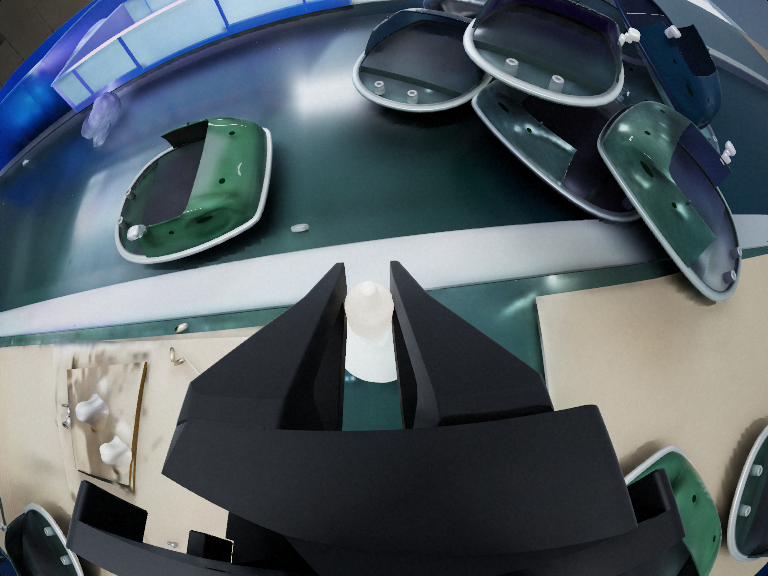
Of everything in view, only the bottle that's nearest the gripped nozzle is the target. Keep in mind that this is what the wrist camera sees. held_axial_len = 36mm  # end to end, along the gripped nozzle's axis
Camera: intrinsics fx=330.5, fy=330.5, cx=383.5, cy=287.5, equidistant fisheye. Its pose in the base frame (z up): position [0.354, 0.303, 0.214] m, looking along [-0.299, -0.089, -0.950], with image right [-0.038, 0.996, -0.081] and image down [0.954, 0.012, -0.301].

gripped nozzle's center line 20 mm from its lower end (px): (367, 302)
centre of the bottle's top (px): (371, 329)

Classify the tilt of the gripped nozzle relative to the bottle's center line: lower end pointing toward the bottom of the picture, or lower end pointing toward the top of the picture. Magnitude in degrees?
1 deg down

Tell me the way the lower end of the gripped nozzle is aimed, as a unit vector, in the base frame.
[0.02, -0.08, -1.00]

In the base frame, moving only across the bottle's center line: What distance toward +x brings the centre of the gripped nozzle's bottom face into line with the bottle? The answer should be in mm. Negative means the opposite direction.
1
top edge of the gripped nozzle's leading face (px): (370, 295)
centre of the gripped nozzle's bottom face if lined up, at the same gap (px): (364, 319)
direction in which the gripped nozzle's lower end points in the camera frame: [0.00, 0.32, 0.95]

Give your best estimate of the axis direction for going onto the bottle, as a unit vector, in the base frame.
[0.00, 0.00, -1.00]
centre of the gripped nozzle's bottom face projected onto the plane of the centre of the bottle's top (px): (376, 327)

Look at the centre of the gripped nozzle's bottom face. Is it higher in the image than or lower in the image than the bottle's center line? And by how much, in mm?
1 mm higher
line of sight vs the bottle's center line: 12 deg

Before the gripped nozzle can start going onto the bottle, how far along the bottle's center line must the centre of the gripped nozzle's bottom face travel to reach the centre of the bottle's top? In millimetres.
Can't tell exactly when looking along the axis: about 17 to 32 mm. A look from the side would help.

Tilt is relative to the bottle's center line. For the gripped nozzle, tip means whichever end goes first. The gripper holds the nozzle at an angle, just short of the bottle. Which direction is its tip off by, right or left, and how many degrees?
Left, 5 degrees
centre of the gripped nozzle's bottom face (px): (369, 317)
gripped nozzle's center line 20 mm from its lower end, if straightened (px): (362, 303)
